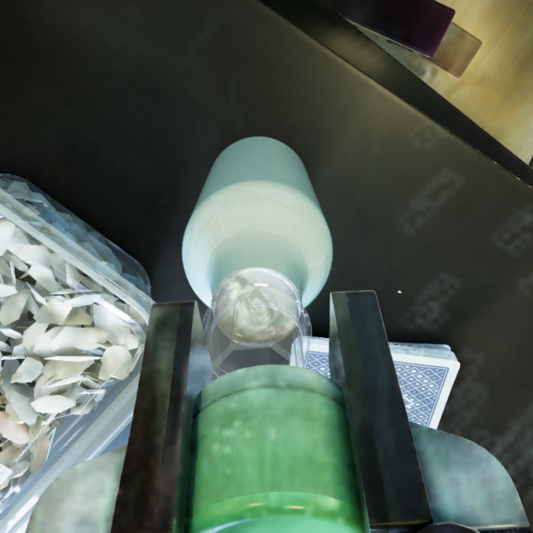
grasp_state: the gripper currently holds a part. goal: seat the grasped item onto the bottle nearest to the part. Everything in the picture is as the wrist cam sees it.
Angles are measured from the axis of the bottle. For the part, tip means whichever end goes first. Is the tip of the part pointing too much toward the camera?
Yes

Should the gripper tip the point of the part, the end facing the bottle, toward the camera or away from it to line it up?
Away from it

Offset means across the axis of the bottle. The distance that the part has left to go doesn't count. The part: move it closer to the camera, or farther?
Farther

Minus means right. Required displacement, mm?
2.6 mm

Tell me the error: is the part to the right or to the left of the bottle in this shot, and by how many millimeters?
To the right, 2.6 millimeters
